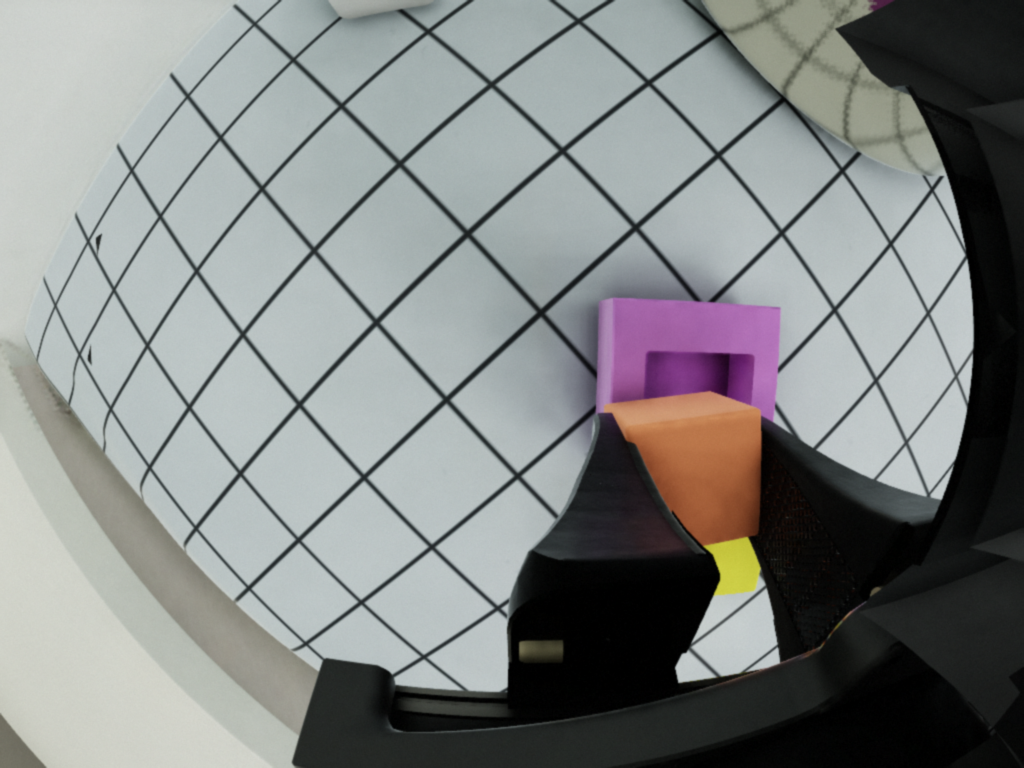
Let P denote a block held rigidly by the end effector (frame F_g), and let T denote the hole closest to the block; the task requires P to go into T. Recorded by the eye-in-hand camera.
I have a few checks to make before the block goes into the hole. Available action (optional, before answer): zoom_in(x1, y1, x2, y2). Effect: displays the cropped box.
zoom_in(490, 300, 790, 600)
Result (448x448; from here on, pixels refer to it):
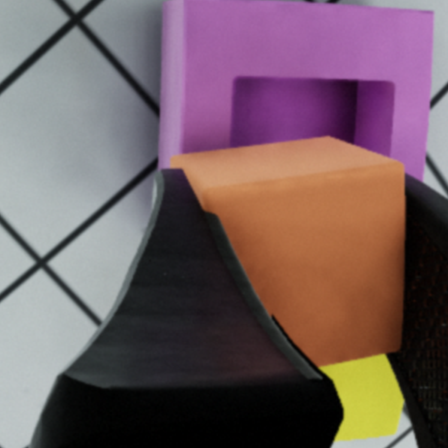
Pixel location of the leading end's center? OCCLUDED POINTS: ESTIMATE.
(257, 226)
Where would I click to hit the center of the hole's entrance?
(312, 164)
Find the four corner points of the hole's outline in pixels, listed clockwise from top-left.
(232, 75), (395, 81), (380, 244), (223, 247)
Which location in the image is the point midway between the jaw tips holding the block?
(274, 209)
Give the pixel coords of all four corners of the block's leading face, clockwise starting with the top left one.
(168, 154), (331, 134), (335, 289), (179, 314)
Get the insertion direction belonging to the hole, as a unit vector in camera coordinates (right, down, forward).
[0.04, -0.14, 0.99]
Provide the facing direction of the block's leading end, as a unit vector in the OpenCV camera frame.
[0.03, -0.11, 0.99]
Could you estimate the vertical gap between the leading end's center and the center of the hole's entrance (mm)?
1.0 mm
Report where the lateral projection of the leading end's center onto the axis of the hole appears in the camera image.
(314, 165)
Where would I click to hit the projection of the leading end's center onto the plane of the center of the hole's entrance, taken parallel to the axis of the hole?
(255, 224)
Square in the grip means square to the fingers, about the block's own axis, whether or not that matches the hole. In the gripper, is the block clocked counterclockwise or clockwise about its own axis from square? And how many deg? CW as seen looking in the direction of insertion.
counterclockwise, 6 degrees
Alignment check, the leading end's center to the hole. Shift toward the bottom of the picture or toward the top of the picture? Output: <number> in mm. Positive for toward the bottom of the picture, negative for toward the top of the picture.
-12.6
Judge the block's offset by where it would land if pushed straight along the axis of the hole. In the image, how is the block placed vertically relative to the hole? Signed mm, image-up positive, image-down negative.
-12.6 mm
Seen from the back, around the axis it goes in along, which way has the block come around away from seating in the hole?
Counterclockwise
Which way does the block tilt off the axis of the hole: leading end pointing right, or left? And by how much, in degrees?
left, 1 degree
